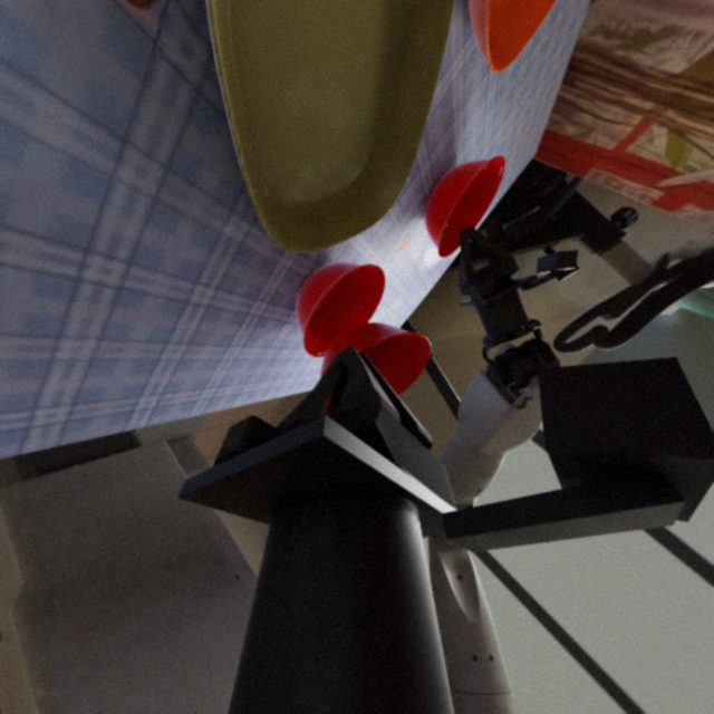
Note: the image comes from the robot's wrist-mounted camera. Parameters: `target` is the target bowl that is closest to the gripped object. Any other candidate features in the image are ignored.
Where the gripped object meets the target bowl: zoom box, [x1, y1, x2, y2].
[260, 230, 470, 440]
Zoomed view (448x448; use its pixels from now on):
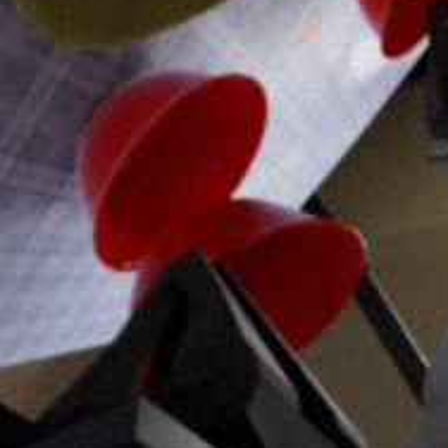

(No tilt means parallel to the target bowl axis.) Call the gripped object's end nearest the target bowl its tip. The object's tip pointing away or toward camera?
away

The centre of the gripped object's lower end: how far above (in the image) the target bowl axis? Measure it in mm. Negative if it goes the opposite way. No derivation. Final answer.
-19.4

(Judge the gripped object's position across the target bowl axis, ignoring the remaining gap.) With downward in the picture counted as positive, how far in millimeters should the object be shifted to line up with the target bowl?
-19.4 mm

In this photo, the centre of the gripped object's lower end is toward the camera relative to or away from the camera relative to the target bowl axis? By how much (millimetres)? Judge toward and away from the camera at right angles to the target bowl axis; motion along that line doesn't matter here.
Hard to tell from this view: somewhere between 10.0 mm toward and 1.0 mm away. I'd look again from closer, or from another side.

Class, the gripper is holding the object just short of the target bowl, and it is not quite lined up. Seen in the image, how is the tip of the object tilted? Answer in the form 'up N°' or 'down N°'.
up 10°

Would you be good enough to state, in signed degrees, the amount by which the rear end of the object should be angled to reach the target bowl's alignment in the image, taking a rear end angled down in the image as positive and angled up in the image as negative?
-10°

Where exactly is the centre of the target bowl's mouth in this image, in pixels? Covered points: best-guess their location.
[188, 183]

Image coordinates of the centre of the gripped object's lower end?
[199, 248]

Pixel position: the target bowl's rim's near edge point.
[143, 137]

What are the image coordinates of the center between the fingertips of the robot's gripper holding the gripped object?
[192, 262]

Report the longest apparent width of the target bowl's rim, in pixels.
233

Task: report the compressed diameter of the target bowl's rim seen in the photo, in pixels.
103

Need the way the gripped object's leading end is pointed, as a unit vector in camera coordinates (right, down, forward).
[-0.47, -0.69, 0.55]

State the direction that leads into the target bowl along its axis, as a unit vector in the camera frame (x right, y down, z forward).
[-0.70, -0.64, 0.31]

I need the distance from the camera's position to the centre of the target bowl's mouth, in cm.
24.9 cm

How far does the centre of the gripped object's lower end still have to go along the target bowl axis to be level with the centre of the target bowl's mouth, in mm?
27.2 mm

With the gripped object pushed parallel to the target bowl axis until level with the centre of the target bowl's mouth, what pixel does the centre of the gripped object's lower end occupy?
[159, 212]
